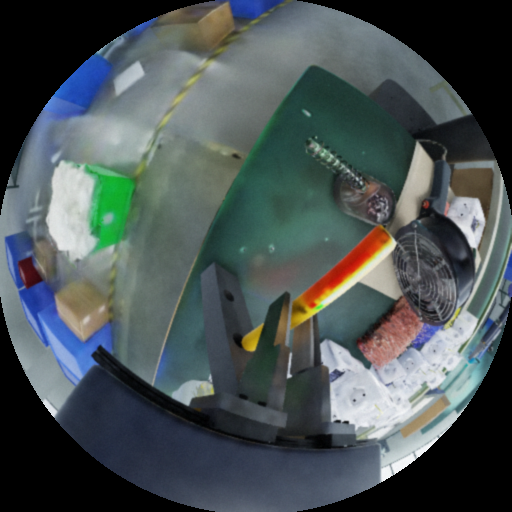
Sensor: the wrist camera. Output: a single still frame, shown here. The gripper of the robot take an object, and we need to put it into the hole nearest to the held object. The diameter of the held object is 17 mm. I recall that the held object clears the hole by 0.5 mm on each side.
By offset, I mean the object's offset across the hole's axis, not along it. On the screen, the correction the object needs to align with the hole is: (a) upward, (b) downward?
(a) upward
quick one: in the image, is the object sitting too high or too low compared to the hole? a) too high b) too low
b
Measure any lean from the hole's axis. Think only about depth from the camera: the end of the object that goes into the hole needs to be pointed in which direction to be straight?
Toward the camera
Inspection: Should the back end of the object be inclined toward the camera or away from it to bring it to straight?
The back end should be inclined 20° away from the camera.
